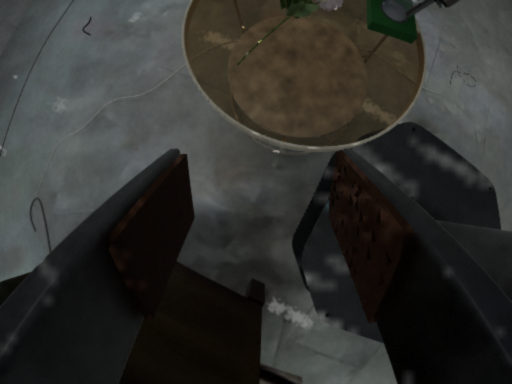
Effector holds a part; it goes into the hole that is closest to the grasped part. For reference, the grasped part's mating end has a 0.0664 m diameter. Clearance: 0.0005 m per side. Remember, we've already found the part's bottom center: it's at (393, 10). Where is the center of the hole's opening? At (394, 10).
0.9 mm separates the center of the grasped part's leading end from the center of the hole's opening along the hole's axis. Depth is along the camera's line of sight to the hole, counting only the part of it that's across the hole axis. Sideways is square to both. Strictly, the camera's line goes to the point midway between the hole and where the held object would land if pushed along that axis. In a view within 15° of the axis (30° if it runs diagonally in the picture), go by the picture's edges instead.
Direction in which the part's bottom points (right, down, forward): [0.03, 0.03, 1.00]
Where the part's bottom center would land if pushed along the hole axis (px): (393, 11)
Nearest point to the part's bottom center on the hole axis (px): (394, 10)
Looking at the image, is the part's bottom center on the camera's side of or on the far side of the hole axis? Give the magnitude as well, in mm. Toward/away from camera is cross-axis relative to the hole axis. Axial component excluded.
Unclear from this view: somewhere between 10.0 mm to the camera's side and 7.0 mm to the far side. I'd look again from closer, or from another side.
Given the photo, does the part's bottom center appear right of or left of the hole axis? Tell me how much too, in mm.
Hard to tell from this view: probably between 8.0 mm left and 3.0 mm right. I'd look again from closer, or from another side.
